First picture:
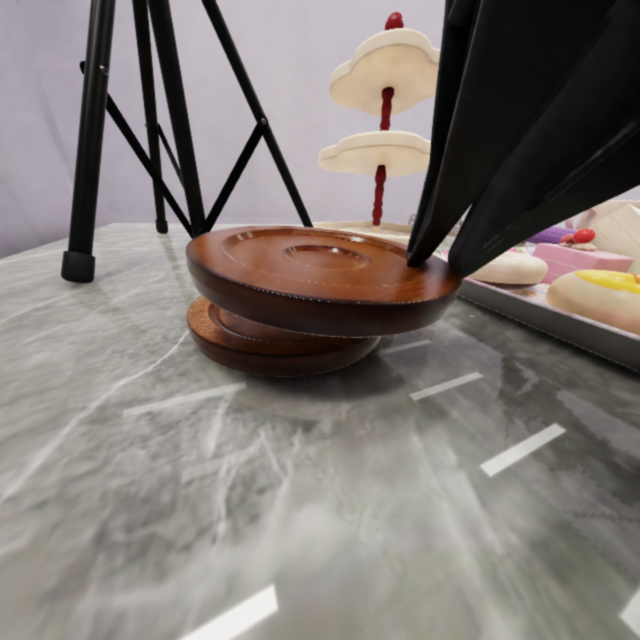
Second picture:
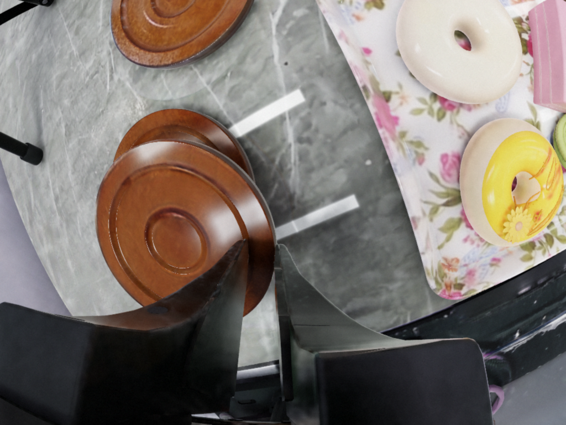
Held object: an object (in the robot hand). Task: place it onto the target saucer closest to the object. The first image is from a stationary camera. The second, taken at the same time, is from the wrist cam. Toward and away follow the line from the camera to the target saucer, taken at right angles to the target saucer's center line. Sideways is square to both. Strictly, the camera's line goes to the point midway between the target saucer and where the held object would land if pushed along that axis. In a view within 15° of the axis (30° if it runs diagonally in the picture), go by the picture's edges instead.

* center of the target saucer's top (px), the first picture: [291, 300]
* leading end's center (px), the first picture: [323, 271]
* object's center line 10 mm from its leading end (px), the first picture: [326, 250]
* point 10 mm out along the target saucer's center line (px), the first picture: [290, 285]
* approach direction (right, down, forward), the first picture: [-0.05, 0.89, 0.46]
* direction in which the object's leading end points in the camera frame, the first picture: [-0.10, 0.86, 0.50]
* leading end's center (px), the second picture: [180, 238]
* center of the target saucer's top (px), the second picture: [171, 195]
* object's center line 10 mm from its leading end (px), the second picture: [172, 245]
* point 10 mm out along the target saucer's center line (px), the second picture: [162, 199]
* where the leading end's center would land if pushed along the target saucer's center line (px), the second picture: [199, 225]
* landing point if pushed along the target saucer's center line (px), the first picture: [321, 317]

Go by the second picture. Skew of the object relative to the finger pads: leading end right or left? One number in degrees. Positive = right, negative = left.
+9

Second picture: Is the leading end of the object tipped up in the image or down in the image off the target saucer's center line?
up

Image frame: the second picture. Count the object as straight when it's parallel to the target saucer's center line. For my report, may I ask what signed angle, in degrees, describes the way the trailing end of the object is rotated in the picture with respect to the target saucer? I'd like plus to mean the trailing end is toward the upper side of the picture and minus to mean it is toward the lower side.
-4°

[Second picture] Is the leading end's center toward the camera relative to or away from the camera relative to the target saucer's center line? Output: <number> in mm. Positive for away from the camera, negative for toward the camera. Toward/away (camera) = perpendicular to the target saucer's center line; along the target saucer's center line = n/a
-8.5

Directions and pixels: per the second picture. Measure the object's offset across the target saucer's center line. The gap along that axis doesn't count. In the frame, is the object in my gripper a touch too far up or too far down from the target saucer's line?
down

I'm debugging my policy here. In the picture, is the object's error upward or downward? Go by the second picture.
Downward

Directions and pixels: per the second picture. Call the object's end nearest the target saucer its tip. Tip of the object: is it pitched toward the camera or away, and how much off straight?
Away, 2°

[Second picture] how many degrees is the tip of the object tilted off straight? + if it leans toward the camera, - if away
-2°
